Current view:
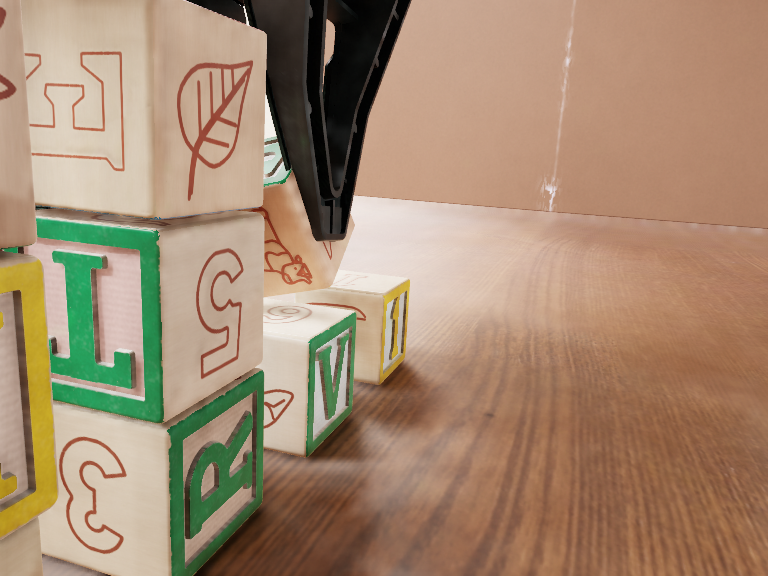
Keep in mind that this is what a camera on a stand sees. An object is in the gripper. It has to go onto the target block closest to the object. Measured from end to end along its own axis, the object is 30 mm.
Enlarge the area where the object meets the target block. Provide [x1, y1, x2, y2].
[130, 140, 410, 420]
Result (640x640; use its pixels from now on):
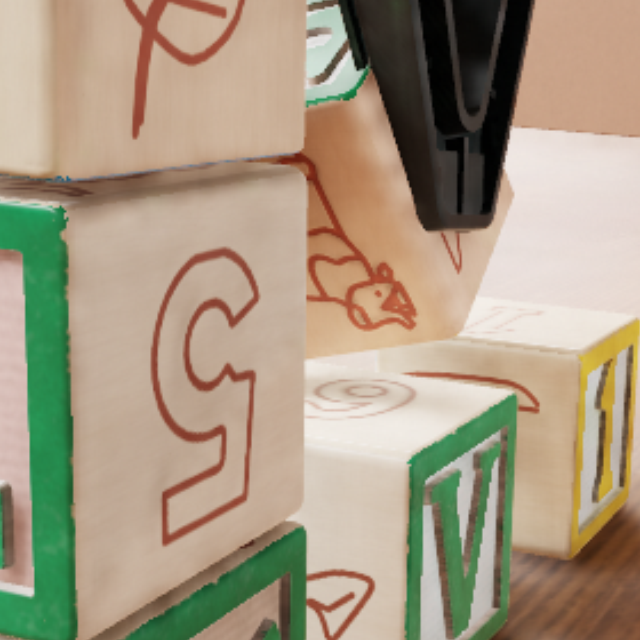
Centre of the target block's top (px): [348, 400]
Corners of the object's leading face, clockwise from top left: [305, 228], [519, 190], [462, 340], [220, 375]
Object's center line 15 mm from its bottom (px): [326, 171]
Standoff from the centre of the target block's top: 11.6 mm
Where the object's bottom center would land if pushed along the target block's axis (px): [373, 374]
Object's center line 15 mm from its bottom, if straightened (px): [379, 151]
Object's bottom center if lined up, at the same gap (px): [350, 298]
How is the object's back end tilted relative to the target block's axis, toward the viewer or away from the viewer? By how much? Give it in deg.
Toward, 20 degrees
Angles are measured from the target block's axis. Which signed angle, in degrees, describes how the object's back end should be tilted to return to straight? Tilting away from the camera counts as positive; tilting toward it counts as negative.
+20°
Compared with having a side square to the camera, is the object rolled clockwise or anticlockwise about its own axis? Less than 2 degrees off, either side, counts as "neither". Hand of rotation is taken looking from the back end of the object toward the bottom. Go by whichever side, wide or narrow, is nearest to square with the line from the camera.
Clockwise
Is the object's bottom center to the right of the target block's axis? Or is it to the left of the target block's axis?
Right
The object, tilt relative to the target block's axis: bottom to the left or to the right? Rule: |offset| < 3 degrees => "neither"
Right
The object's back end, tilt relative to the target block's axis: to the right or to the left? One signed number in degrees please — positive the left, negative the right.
23
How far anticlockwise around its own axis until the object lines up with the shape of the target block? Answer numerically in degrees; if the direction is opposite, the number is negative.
-6
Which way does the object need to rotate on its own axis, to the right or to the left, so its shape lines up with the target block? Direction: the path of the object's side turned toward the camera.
Left
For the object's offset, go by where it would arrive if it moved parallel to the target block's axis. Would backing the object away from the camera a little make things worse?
Yes
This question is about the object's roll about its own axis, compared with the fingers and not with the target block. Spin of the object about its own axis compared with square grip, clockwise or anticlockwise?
Anticlockwise
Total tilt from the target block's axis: 30 degrees
